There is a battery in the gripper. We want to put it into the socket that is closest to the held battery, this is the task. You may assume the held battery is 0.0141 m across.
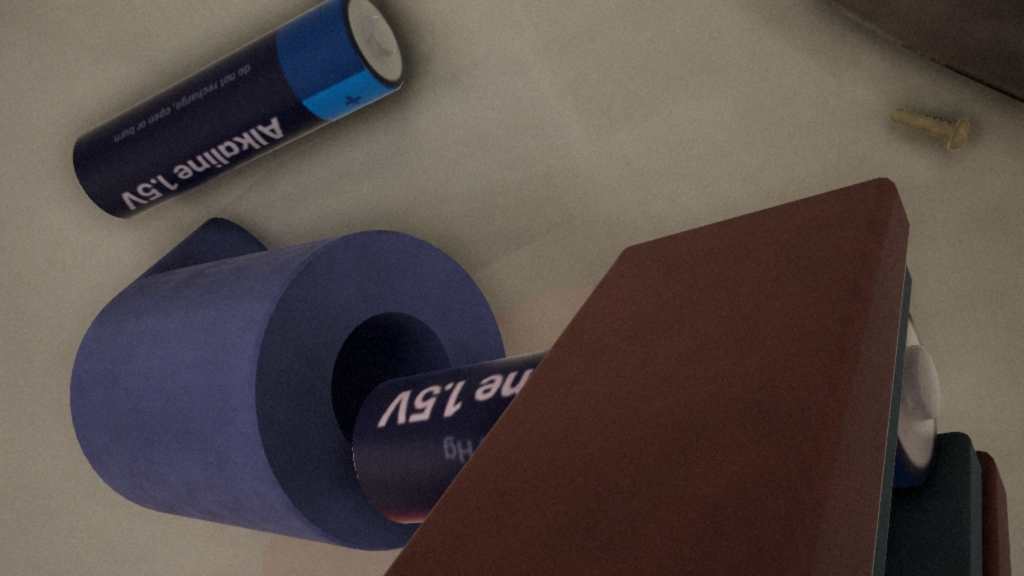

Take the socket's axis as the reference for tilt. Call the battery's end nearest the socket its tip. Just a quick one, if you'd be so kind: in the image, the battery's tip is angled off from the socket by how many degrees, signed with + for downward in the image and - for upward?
+8°
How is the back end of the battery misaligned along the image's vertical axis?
Tilted up
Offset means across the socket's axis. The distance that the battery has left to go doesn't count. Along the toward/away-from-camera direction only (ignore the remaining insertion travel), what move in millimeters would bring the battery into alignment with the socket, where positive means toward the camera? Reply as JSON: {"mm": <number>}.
{"mm": -5.1}
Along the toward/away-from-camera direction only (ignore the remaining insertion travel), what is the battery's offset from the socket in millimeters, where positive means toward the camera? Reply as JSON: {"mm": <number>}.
{"mm": 5.1}
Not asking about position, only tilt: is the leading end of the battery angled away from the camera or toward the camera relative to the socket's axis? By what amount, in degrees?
Toward, 9°
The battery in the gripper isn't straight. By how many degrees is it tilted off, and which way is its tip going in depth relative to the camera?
9°, tip toward the camera
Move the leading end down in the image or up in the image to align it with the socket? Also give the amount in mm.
Up, 6.4 mm
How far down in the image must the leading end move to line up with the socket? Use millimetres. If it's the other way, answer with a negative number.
-6.4
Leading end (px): x=400, y=450
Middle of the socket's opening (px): x=395, y=387
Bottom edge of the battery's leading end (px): x=404, y=523
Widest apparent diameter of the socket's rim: 153 px
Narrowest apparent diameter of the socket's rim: 122 px
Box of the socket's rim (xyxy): [331, 312, 453, 464]
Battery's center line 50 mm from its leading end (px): x=925, y=381
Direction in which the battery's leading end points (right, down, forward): [-0.80, 0.19, 0.57]
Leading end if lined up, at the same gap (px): x=442, y=387
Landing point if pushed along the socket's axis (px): x=354, y=447
